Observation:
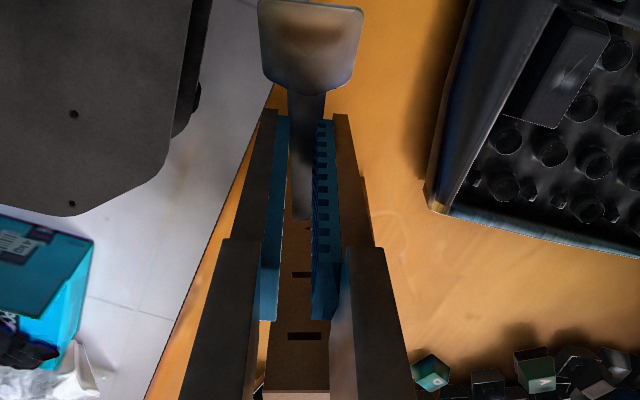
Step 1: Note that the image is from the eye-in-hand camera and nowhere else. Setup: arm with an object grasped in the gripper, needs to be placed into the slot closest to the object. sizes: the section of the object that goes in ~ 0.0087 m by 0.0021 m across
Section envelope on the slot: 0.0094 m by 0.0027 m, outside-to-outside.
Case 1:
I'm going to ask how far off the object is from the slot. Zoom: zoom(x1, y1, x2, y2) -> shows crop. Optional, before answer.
zoom(190, 80, 440, 330)
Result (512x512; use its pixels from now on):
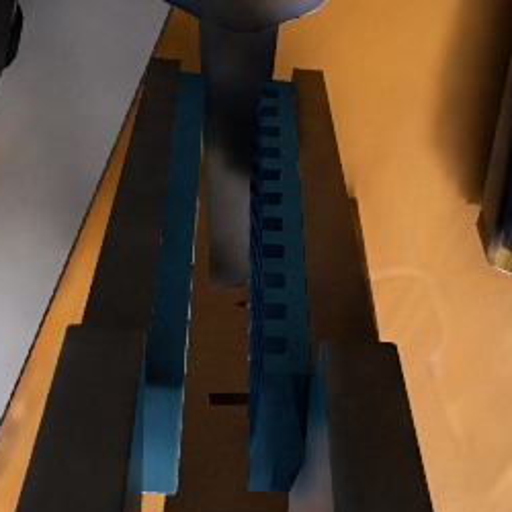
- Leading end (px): (228, 289)
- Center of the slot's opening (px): (238, 398)
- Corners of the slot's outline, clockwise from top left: (208, 393), (268, 392), (268, 404), (207, 405)
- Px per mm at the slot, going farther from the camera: 4.4
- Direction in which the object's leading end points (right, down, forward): [-0.07, 0.79, 0.61]
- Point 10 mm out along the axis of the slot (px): (236, 348)
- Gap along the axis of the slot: 22.7 mm
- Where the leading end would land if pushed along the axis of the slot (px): (233, 411)
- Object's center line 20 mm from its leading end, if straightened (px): (222, 161)
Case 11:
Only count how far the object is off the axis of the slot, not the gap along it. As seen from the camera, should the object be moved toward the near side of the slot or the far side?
far
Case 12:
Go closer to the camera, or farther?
Farther.
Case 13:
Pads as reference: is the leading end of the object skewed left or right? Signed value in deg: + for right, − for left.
2
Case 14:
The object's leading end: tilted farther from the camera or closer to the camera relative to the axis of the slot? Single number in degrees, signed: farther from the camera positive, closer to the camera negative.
5
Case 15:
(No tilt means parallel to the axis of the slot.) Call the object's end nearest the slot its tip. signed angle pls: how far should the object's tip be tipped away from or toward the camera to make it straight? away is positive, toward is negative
-5°
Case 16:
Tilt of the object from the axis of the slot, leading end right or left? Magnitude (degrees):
4° left
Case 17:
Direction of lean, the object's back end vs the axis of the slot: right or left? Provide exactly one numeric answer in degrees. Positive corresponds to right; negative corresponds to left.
4
